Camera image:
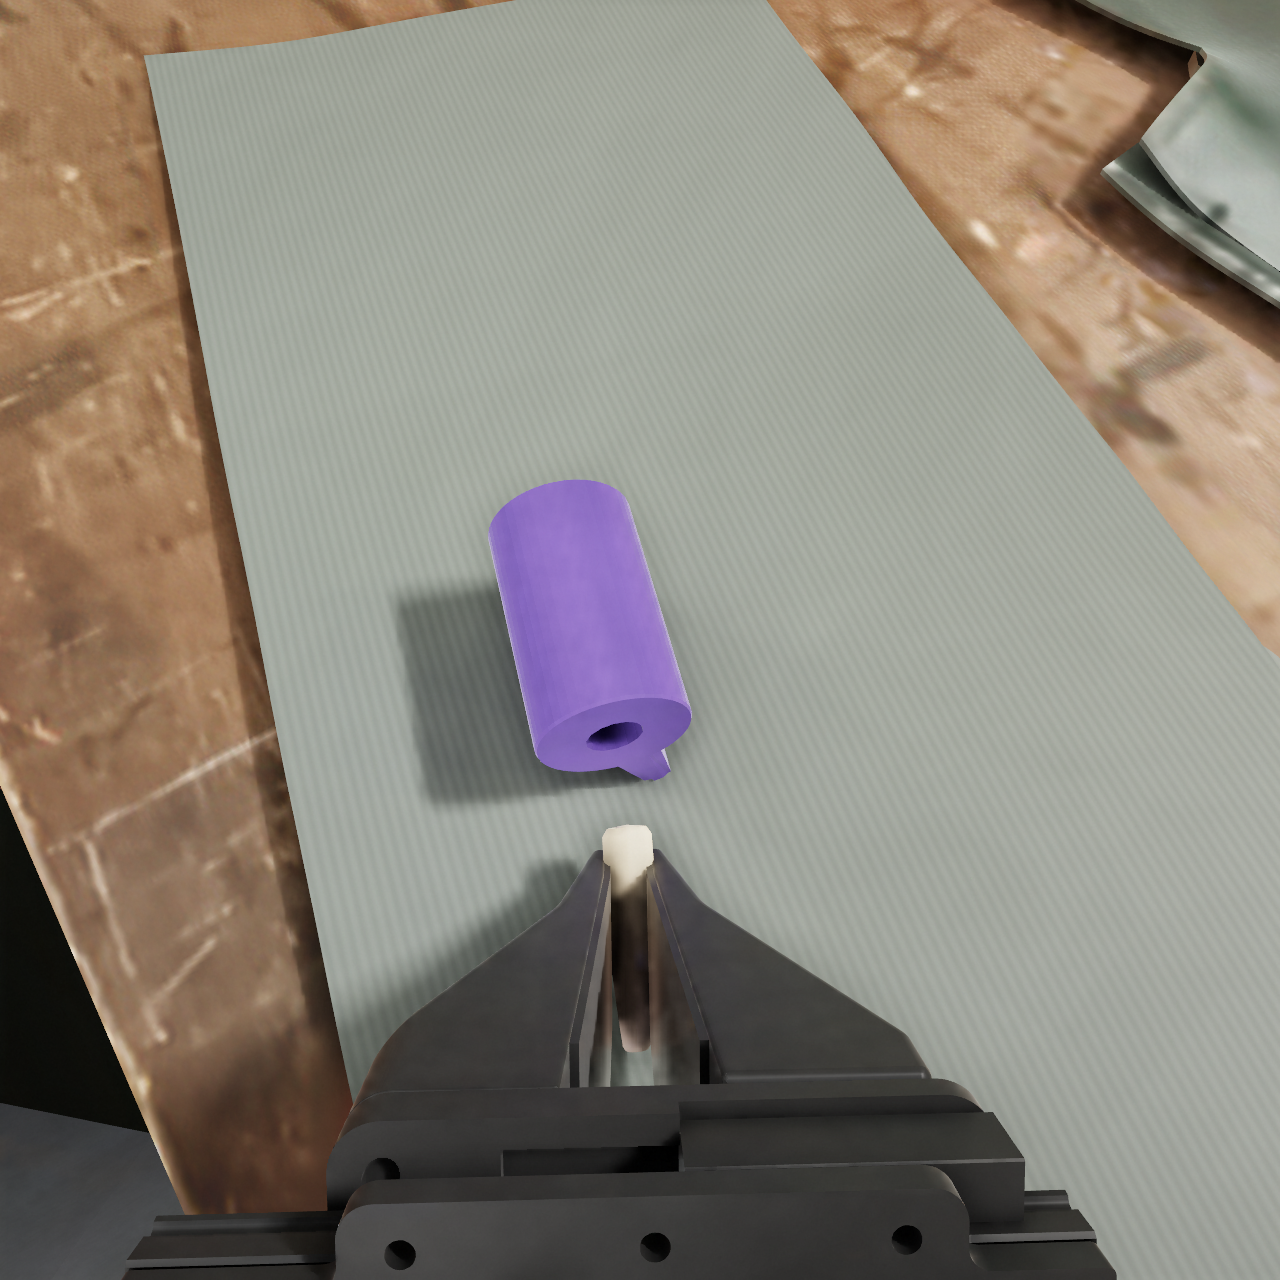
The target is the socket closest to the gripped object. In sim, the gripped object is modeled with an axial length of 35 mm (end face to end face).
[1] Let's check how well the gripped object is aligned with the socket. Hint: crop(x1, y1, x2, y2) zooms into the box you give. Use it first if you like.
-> crop(390, 690, 830, 1130)
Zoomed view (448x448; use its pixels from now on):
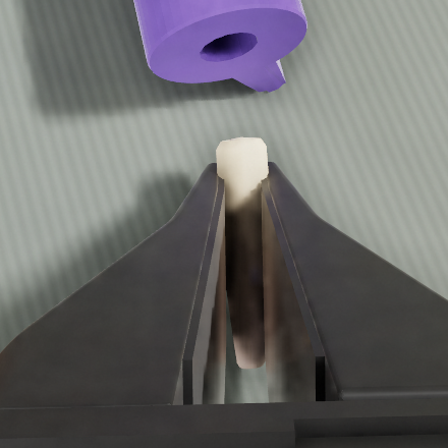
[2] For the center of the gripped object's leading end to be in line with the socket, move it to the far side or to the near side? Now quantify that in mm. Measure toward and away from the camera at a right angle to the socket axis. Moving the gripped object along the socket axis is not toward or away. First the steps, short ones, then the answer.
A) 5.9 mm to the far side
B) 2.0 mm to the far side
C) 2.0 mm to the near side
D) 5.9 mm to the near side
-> Leading end at x=240, y=137, socket at x=228, y=47
Gap along the axis ≈ 13.2 mm
Pushed straight in, it lands at x=221, y=63
Its miss has a component of 14.1 px to the far side
Scale that way ≈ 2.38 px/mm
Offset = 14.1 / 2.38 = 5.9 mm
Answer: D
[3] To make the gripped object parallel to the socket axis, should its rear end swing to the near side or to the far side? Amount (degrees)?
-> 16 deg to the near side
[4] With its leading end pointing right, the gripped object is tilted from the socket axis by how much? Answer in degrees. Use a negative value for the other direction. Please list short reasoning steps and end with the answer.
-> Leading end at x=240, y=137
30 mm back along its center line: x=253, y=331
If it were straight, that would be at x=288, y=324
The difference has a component of 36.8 px left
At about 6.58 px/mm, that's 36.8 / 6.58 = 5.6 mm
Its rear end leans asin(5.6 / 30) = 11° that way, so its leading end points right
Answer: 11
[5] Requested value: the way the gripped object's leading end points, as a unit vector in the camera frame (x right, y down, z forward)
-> [-0.07, -0.97, 0.22]
